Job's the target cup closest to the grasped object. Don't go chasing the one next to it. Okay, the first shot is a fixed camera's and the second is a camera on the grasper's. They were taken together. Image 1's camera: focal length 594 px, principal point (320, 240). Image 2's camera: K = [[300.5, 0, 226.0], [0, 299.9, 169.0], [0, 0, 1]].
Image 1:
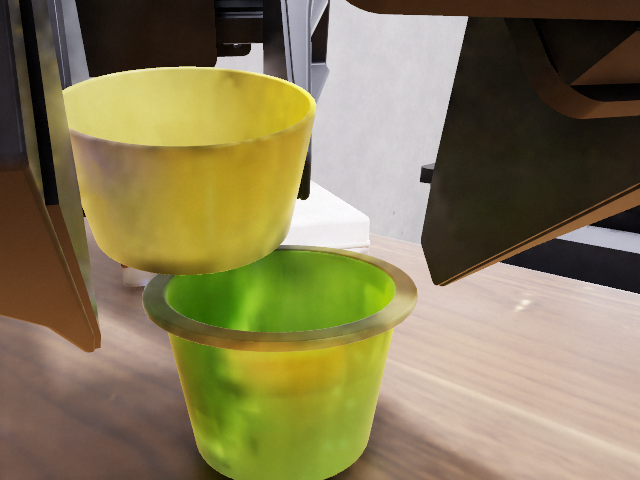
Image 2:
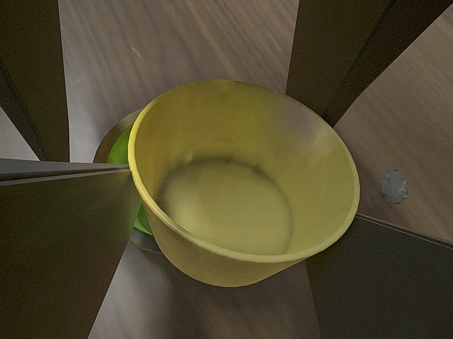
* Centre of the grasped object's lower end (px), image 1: (195, 223)
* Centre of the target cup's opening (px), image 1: (281, 282)
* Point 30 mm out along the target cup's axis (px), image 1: (280, 138)
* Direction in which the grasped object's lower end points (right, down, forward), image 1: [-0.05, 0.86, 0.51]
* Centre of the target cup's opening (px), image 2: (178, 169)
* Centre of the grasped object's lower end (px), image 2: (224, 213)
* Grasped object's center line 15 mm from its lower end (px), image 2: (236, 183)
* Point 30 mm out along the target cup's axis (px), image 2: (180, 119)
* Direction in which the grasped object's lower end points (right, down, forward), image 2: [-0.20, 0.62, 0.76]
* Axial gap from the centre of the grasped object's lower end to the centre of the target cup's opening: 9.8 mm
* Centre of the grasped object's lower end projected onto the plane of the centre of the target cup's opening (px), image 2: (220, 222)
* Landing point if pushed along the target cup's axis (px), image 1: (197, 264)

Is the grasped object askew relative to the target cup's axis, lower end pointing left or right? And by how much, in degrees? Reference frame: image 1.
0.3° left

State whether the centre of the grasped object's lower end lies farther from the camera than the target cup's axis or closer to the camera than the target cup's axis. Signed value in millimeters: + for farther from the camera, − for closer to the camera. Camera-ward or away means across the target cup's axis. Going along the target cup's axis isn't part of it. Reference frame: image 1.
+14.0

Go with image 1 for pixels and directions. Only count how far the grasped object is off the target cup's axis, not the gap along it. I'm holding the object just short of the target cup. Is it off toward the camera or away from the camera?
It's off away from the camera.

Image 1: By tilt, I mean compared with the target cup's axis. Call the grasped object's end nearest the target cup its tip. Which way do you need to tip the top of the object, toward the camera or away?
away

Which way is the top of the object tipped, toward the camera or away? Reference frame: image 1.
toward

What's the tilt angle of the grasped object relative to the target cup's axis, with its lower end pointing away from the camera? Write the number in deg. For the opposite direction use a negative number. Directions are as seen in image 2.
-14.3

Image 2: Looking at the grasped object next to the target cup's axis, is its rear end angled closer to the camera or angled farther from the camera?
Farther
